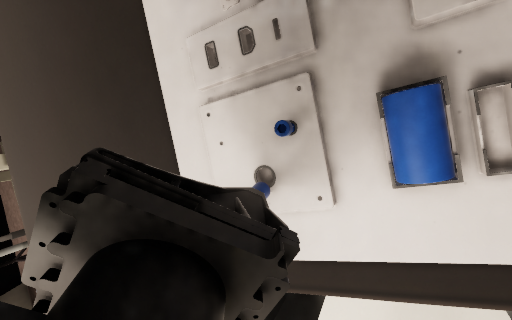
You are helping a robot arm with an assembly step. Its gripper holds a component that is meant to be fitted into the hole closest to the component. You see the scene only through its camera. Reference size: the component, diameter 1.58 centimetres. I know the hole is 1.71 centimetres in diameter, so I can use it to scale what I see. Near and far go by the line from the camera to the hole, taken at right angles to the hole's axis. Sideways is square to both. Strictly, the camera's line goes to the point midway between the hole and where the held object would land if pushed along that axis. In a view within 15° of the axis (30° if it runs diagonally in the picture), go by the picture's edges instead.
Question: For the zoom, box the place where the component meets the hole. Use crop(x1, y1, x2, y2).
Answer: crop(230, 140, 330, 240)
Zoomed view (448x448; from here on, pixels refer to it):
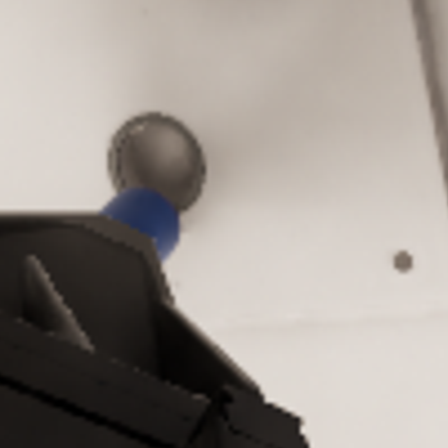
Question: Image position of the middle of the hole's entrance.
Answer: (155, 166)
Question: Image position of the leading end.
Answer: (142, 225)
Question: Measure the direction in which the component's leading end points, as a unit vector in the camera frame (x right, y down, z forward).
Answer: [0.32, -0.21, 0.92]
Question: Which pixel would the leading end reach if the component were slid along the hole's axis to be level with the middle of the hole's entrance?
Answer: (154, 218)
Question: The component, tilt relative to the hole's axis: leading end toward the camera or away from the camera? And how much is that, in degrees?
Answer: Can't tell exactly from this view: probably between 19.0 degrees toward and 11.0 degrees away. I'd look again from closer, or from another side.
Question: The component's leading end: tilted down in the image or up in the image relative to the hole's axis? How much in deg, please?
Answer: Hard to tell from this view: probably between 15.0 degrees up and 15.0 degrees down. I'd look again from closer, or from another side.
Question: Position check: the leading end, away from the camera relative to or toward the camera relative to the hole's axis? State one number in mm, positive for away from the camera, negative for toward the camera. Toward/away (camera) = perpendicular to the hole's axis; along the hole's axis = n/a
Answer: 6
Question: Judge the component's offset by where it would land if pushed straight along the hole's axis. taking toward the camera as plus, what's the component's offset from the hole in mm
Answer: -6 mm
